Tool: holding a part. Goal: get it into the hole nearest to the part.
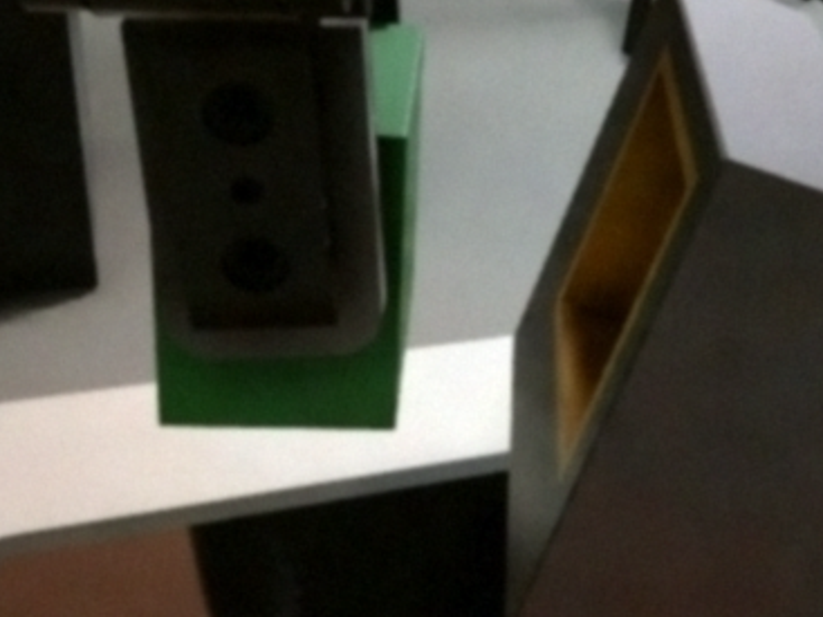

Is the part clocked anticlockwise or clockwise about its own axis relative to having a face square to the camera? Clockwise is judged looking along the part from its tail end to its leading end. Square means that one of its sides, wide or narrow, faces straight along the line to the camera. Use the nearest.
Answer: clockwise

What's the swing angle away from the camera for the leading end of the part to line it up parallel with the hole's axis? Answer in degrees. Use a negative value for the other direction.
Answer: +6

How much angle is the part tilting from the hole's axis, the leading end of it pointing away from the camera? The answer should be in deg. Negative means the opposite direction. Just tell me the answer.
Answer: -6

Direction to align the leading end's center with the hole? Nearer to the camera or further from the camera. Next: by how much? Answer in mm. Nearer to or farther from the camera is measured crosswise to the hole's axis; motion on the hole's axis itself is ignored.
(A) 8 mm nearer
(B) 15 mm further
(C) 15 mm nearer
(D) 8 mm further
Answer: D

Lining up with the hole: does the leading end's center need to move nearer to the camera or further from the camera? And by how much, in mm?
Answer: further, 8 mm

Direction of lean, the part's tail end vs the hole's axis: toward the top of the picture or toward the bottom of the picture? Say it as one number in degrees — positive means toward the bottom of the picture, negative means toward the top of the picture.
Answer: +14

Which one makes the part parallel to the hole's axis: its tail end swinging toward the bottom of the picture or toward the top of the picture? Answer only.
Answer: up
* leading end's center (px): [410, 219]
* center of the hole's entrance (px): [615, 251]
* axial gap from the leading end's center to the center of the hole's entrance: 28 mm
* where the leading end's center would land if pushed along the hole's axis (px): [619, 282]
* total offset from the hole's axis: 9 mm
